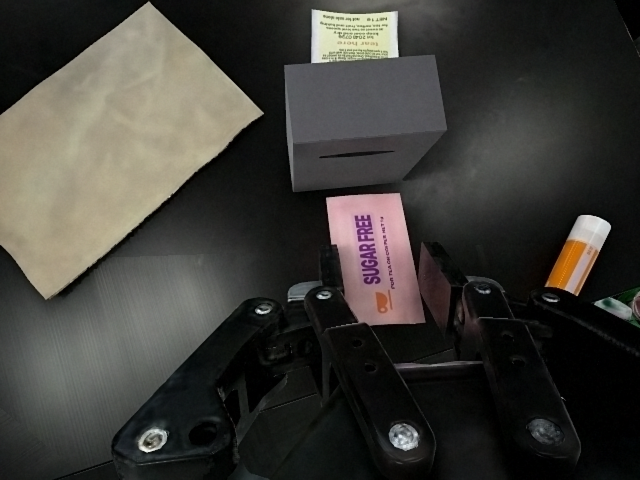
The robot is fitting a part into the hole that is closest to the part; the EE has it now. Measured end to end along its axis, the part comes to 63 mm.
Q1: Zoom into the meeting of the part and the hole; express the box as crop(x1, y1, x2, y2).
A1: crop(270, 70, 530, 330)
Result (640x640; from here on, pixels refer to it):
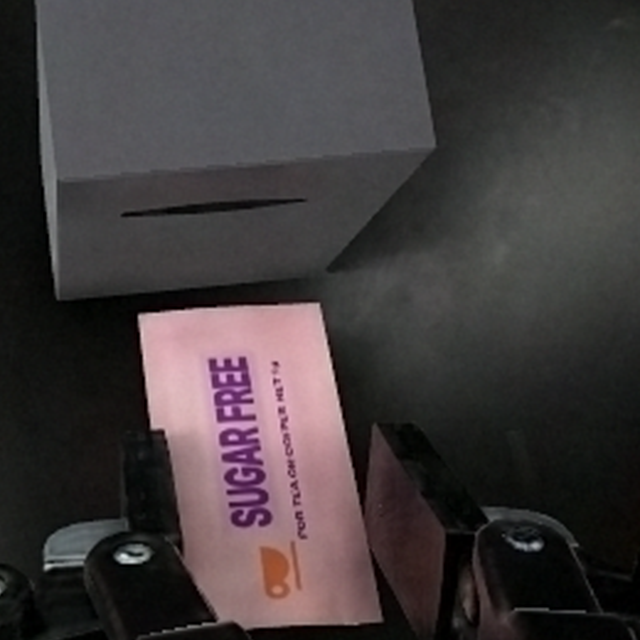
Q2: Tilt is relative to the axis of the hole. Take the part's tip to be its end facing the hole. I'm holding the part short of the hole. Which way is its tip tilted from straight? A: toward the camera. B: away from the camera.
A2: B
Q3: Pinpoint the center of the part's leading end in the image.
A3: (229, 307)
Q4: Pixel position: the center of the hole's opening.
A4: (219, 207)
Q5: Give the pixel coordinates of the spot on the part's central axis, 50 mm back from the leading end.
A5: (267, 558)
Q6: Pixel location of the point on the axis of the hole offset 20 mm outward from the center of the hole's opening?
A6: (232, 307)
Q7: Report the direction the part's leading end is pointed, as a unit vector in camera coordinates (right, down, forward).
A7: [-0.08, -0.89, 0.44]
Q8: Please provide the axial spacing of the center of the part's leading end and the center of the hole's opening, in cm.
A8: 1.98 cm
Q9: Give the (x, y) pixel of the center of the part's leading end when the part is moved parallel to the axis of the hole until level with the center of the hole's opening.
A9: (216, 207)
